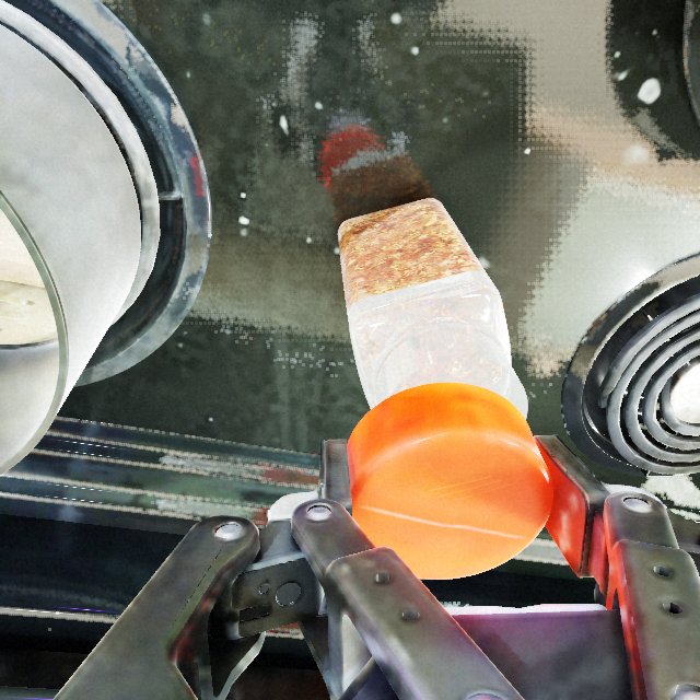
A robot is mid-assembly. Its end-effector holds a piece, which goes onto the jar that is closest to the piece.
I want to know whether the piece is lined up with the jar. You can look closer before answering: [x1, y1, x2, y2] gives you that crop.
[260, 250, 630, 620]
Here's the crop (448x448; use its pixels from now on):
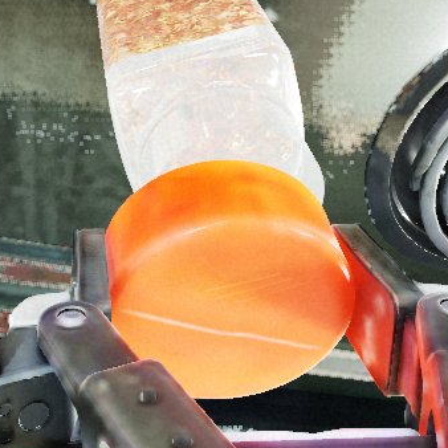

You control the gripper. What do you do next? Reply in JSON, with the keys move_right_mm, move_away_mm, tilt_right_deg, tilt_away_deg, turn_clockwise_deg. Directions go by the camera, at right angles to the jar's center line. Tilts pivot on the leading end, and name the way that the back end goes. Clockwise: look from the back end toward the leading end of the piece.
{"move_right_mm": 8.9, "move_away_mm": 8.7, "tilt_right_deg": 1, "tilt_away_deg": 1, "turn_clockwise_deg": 0}
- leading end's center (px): (214, 251)
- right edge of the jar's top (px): (324, 179)
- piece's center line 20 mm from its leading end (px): (229, 314)
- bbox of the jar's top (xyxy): [146, 130, 324, 271]
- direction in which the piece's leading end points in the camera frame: [-0.04, -0.52, 0.85]
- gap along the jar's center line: 23.8 mm
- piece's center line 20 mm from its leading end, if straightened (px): (231, 314)
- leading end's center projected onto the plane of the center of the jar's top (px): (197, 191)
